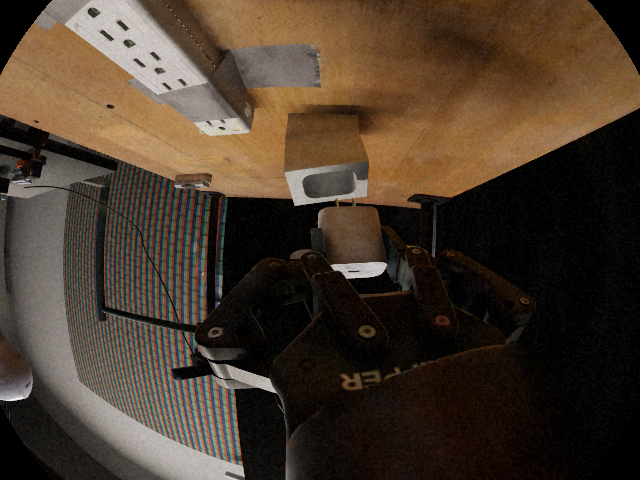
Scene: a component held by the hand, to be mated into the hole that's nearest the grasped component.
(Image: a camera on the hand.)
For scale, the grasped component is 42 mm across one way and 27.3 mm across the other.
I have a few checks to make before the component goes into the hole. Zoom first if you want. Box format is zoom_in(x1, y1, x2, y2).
zoom_in(260, 110, 450, 300)
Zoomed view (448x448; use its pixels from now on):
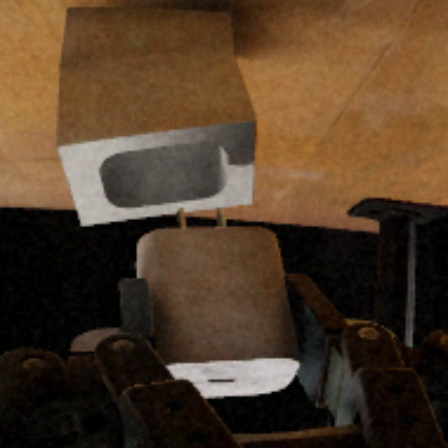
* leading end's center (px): [200, 210]
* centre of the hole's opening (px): [164, 176]
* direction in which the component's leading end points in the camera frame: [-0.05, -0.88, 0.47]
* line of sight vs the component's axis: 53.1°
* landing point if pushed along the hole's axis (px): [192, 171]
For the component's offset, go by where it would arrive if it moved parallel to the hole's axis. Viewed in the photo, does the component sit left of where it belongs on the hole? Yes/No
No
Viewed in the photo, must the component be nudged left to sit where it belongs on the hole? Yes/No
Yes
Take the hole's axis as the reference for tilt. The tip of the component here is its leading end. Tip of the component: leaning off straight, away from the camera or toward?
Toward
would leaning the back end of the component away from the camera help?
no
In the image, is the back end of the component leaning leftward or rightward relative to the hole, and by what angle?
Leftward, 1.8°
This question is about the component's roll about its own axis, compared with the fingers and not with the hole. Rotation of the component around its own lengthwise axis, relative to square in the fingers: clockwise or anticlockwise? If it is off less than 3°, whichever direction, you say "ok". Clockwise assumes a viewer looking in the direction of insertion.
ok
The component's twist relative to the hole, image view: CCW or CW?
CW
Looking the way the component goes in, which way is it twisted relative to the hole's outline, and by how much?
Clockwise, 8.2°
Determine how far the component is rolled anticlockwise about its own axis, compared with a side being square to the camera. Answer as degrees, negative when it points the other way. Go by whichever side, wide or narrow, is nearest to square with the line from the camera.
-11.2
